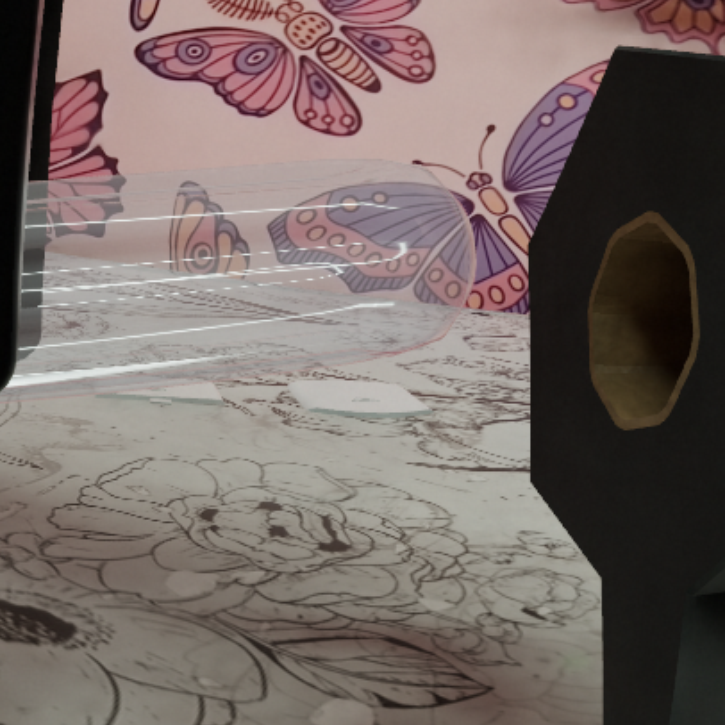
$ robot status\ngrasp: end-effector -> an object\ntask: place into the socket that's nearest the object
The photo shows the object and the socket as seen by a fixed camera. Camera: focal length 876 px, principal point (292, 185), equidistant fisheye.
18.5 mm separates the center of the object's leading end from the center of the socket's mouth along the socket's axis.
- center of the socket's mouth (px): (638, 322)
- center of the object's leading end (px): (461, 248)
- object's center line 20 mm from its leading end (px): (252, 271)
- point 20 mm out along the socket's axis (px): (449, 311)
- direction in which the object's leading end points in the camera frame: [0.97, -0.08, 0.24]
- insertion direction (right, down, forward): [0.99, 0.10, 0.14]
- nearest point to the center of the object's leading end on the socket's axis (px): (464, 312)
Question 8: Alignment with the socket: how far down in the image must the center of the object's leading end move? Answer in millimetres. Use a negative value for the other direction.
6
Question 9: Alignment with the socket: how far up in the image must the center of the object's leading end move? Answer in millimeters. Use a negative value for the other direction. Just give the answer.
-6
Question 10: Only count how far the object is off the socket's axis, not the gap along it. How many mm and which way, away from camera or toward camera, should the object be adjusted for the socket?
2 mm toward the camera.
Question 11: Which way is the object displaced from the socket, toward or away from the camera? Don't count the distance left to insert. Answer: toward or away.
away
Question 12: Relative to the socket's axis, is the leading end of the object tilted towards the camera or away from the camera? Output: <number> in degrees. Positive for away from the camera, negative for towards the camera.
5
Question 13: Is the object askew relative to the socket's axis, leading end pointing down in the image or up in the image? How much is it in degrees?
11 deg up
